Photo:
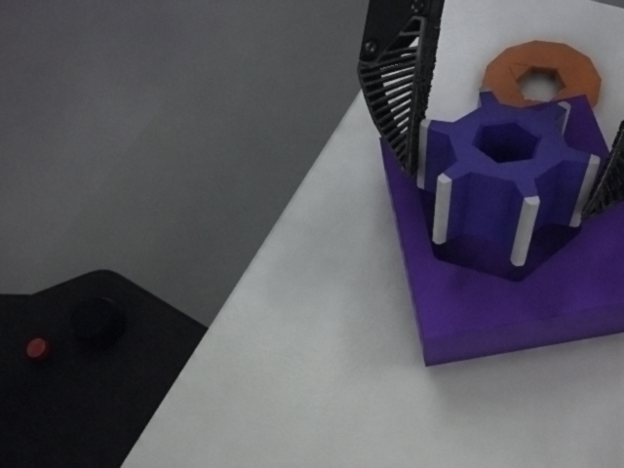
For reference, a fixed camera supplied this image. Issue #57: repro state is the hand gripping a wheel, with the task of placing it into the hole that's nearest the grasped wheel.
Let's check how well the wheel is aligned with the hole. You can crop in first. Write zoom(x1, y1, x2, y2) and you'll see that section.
zoom(324, 50, 624, 350)
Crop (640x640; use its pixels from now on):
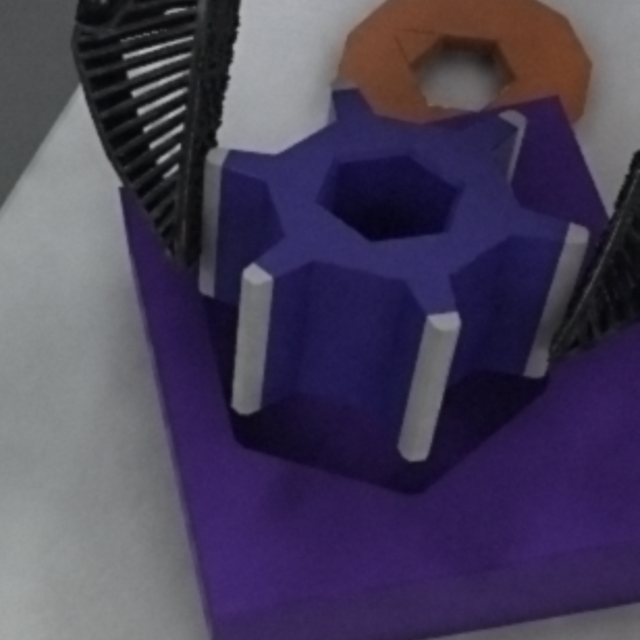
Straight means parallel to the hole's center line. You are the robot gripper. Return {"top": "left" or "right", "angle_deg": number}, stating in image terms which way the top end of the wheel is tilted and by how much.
{"top": "right", "angle_deg": 2}
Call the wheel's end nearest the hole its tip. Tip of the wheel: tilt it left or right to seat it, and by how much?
Right by 2°
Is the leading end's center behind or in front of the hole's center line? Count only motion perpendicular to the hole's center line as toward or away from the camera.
in front
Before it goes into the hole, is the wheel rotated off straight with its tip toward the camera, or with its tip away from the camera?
It's rotated with its tip toward the camera.
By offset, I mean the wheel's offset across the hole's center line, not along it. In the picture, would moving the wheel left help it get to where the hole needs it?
No
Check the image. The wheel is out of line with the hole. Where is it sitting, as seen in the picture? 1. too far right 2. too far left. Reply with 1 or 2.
2
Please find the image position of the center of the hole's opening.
(369, 338)
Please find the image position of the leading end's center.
(365, 327)
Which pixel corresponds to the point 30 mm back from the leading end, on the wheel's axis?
(385, 219)
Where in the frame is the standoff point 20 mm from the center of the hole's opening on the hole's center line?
(375, 291)
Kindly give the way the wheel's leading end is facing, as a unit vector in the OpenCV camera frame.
[0.08, 0.65, 0.75]
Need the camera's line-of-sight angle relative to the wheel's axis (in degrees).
44°
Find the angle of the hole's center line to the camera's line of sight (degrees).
29°
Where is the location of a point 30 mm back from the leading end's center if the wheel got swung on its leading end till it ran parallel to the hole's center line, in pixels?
(375, 248)
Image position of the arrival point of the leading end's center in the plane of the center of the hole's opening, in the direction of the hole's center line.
(362, 360)
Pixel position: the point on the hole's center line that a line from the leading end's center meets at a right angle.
(373, 305)
